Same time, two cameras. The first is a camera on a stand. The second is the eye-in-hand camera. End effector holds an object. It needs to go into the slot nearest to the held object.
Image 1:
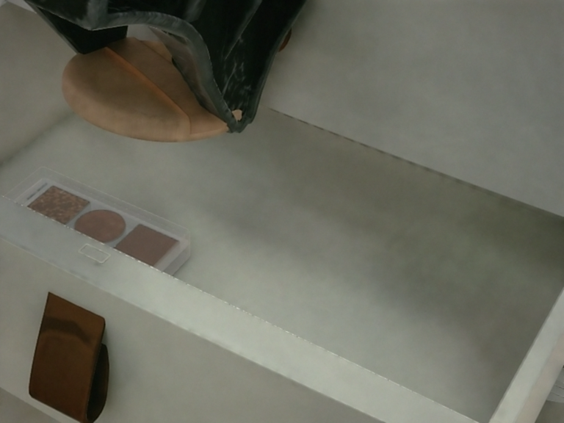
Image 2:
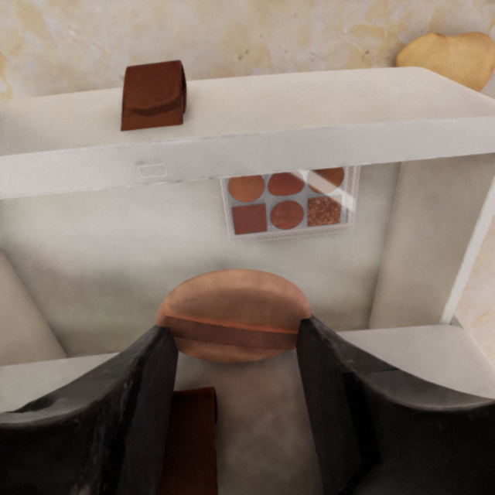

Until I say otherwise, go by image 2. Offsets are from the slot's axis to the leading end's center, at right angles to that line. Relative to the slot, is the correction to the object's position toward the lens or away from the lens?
Toward the lens
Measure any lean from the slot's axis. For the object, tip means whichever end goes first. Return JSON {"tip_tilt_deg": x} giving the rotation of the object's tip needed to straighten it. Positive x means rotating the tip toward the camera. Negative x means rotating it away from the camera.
{"tip_tilt_deg": -10.8}
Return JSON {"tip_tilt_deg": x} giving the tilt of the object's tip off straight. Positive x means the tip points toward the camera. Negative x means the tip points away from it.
{"tip_tilt_deg": 10.8}
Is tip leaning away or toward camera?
toward
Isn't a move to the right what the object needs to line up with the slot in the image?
No
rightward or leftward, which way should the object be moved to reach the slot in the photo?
leftward
